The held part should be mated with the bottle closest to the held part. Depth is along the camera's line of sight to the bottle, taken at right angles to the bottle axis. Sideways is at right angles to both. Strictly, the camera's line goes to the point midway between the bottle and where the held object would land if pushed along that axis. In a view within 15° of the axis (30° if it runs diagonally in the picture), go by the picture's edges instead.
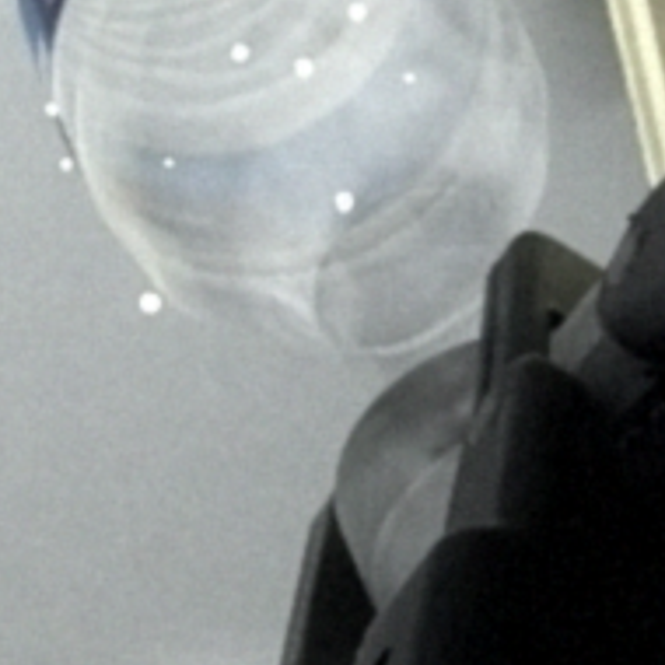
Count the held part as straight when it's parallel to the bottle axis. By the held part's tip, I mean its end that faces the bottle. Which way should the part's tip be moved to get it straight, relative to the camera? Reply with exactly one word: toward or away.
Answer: away
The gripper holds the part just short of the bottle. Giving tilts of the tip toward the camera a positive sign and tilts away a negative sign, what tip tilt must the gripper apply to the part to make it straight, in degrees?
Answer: -3°
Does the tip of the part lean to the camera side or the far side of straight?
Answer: It leans to the camera side, by 3°.
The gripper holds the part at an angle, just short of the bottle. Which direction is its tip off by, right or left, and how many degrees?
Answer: Right, 2 degrees
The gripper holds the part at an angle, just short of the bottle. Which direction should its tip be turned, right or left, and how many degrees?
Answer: Left, 2 degrees
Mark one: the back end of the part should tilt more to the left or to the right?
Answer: right
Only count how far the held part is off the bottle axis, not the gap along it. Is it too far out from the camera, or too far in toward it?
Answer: Too far in toward the camera, 3.8 mm.
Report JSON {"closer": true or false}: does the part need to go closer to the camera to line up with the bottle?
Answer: {"closer": false}
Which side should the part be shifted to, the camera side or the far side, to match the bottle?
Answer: The far side, 3.8 mm.
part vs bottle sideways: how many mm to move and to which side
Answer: 4.3 mm, right
